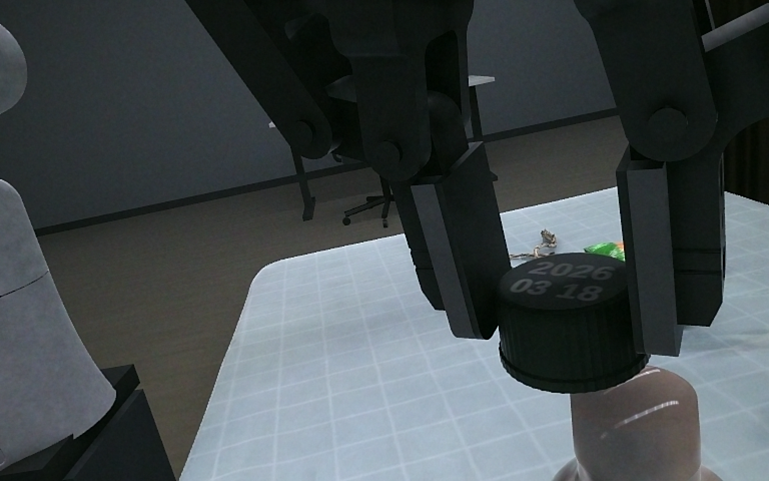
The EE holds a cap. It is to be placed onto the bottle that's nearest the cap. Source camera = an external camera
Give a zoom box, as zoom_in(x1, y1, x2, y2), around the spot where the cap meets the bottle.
zoom_in(380, 131, 730, 481)
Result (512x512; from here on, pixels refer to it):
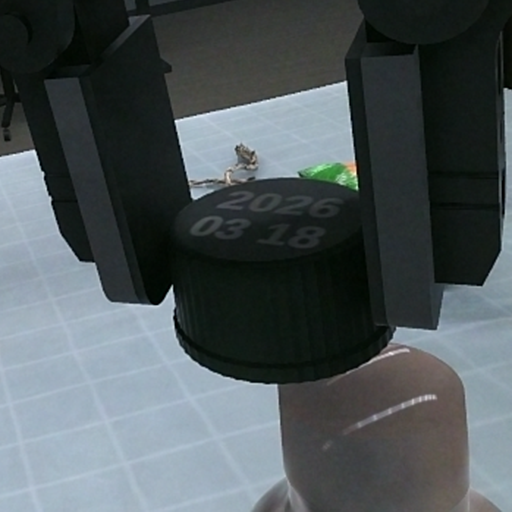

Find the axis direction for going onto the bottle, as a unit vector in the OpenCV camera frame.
[0.19, 0.94, 0.29]

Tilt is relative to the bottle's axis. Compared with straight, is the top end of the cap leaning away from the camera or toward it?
Toward

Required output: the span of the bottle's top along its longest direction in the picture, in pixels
188 px

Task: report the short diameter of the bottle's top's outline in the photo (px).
99 px

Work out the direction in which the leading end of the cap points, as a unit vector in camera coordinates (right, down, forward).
[0.22, 0.91, 0.34]

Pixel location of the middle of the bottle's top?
(367, 385)

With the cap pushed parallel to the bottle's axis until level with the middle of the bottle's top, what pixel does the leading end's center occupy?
(289, 386)

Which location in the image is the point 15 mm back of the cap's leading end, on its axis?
(269, 228)

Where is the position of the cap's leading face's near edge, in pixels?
(283, 386)

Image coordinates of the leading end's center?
(282, 320)

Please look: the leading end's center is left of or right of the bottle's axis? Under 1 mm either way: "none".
left

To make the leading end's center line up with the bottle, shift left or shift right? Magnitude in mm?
right, 10.7 mm

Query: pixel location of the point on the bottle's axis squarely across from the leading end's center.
(361, 317)
